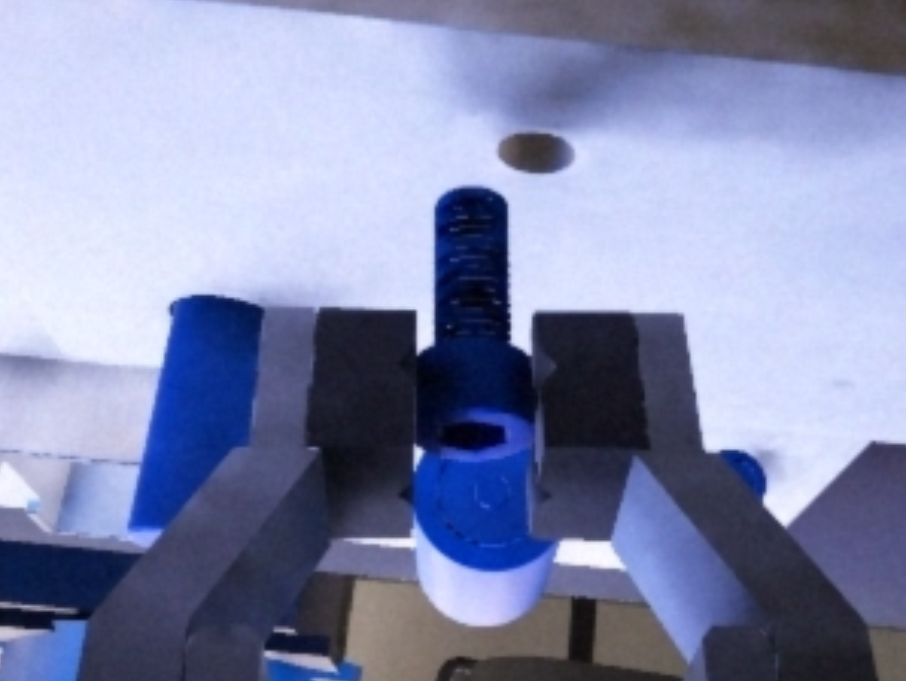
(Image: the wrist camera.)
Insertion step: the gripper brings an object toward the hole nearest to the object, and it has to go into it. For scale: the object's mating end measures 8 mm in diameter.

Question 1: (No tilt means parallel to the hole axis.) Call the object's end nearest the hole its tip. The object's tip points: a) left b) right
a

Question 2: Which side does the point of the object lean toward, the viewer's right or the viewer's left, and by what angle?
The viewer's left, 6°

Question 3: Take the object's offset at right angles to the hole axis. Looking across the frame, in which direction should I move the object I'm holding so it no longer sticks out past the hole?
To the right.

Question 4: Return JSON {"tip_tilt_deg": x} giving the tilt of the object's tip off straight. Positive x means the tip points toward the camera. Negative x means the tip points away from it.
{"tip_tilt_deg": -7}

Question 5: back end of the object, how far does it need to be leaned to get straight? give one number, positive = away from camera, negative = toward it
+7°

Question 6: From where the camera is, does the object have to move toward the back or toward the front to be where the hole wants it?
back
